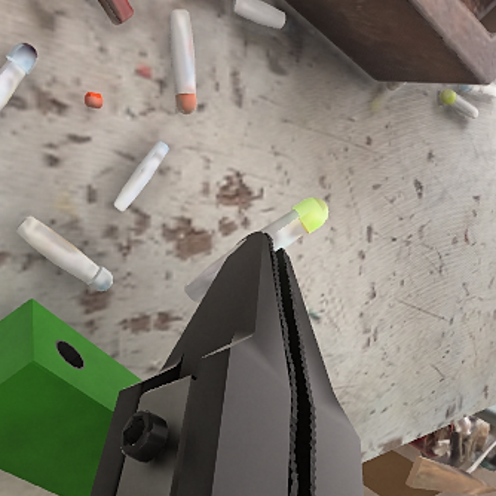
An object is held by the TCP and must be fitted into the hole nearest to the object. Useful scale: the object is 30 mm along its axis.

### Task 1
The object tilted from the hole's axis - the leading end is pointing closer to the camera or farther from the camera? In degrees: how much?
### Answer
1° farther

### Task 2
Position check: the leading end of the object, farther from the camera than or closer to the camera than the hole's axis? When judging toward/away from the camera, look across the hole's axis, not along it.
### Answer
Closer

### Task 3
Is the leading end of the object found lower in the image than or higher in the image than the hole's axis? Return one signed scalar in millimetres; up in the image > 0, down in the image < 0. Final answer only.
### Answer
-4.2

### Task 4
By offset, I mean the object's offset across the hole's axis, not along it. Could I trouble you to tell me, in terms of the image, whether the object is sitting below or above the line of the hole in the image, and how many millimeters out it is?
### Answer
Below, 4.2 mm
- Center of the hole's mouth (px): (70, 354)
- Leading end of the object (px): (190, 296)
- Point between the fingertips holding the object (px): (262, 233)
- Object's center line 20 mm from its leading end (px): (279, 235)
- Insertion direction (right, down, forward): [-0.81, 0.58, 0.08]
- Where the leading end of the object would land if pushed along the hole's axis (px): (77, 376)
